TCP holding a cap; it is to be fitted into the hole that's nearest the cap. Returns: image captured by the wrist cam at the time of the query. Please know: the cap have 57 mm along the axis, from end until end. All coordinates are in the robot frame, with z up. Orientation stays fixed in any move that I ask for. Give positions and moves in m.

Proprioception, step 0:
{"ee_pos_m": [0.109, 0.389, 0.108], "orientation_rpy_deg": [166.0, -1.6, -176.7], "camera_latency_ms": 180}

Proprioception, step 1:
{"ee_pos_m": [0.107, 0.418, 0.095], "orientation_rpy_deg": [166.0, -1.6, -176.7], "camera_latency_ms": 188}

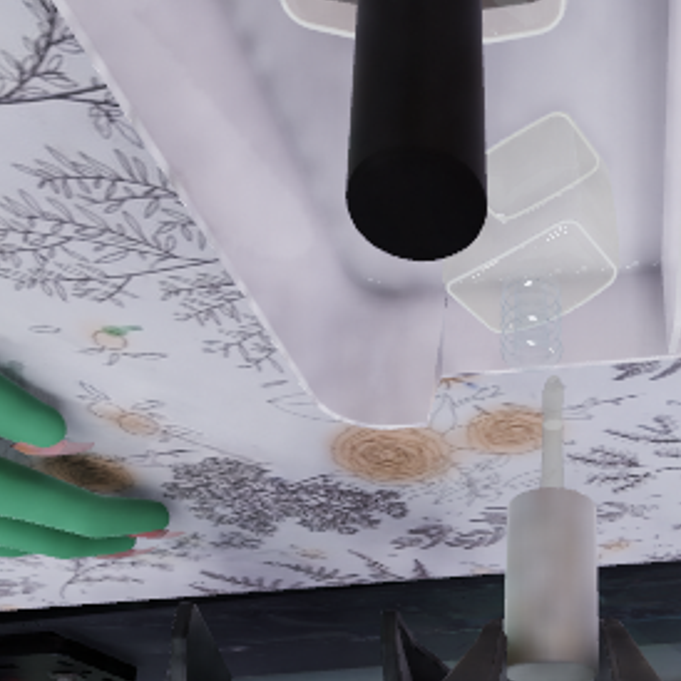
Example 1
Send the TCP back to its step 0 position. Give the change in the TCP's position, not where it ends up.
[0.002, -0.029, 0.013]
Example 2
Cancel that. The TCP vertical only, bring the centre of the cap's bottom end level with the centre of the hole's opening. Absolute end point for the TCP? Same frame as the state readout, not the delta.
[0.107, 0.418, 0.092]
